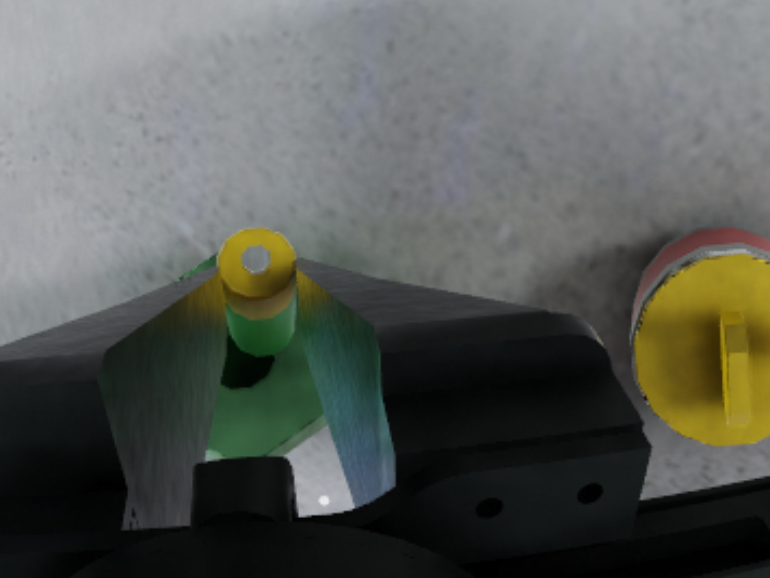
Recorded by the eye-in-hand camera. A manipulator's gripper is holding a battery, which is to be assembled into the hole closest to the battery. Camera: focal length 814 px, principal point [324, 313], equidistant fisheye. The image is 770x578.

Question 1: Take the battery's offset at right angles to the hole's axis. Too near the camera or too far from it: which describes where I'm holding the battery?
Too far from it.
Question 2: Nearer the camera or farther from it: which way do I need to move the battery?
Nearer the camera.
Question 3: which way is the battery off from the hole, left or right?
right
